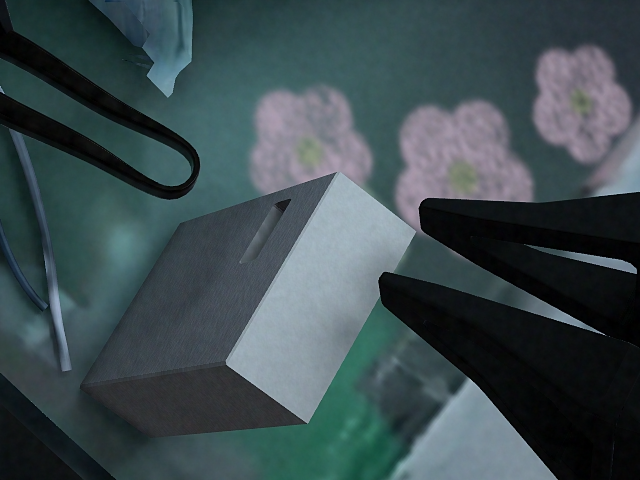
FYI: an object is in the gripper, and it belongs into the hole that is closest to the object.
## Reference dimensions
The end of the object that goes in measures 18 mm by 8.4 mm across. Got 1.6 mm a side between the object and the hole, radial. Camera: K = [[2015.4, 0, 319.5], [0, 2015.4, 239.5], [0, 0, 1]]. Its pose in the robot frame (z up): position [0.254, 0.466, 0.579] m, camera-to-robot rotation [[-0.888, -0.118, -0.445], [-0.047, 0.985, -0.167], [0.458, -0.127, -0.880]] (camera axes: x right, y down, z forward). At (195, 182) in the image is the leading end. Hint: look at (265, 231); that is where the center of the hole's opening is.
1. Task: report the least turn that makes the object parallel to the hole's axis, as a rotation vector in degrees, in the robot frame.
[-9, -17, -1]

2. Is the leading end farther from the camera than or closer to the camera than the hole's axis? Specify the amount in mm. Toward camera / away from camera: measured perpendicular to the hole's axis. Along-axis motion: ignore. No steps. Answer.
farther, 0.1 mm
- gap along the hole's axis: 24.3 mm
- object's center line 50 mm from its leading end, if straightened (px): (50, 72)

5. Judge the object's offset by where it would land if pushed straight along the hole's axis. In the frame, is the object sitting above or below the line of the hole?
Below
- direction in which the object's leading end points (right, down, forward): [0.88, 0.48, 0.01]

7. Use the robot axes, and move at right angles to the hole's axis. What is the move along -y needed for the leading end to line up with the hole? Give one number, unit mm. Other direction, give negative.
0.7

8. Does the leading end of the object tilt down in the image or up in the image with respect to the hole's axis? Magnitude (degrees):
up, 8°

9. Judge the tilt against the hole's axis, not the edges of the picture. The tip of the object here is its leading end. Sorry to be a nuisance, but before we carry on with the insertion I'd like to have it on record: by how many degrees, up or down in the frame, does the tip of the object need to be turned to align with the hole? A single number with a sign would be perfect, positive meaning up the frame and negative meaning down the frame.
-8°
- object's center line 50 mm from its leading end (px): (35, 94)

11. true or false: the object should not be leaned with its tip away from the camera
false
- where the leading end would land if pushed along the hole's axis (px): (263, 233)
